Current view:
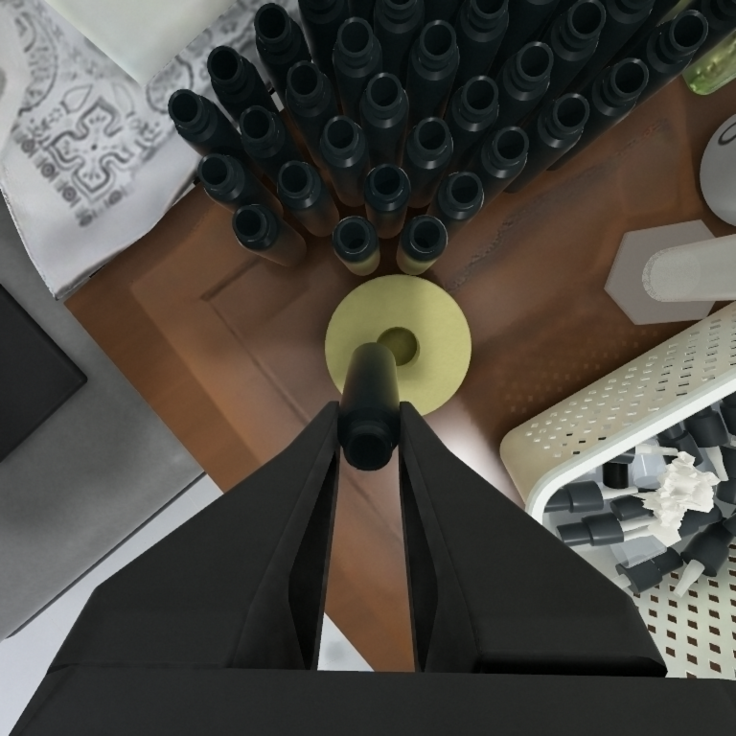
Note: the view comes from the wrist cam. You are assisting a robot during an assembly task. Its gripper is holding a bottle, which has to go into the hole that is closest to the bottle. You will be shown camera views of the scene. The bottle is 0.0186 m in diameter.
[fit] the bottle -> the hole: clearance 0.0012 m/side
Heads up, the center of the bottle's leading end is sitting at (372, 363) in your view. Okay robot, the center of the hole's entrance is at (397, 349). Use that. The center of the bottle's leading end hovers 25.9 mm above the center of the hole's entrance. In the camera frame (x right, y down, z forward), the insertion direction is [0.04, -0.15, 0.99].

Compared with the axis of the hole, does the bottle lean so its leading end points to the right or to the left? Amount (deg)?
left, 1°
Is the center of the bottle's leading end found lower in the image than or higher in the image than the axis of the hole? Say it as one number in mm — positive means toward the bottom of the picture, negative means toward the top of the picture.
+3.2
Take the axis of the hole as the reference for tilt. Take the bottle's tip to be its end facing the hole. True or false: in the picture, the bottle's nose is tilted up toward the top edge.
True
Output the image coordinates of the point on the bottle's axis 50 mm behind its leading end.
(369, 425)
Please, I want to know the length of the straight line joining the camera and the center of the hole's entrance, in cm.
18.4 cm
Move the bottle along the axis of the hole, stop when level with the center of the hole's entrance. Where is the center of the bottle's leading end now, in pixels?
(374, 356)
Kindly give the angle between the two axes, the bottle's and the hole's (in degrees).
13°
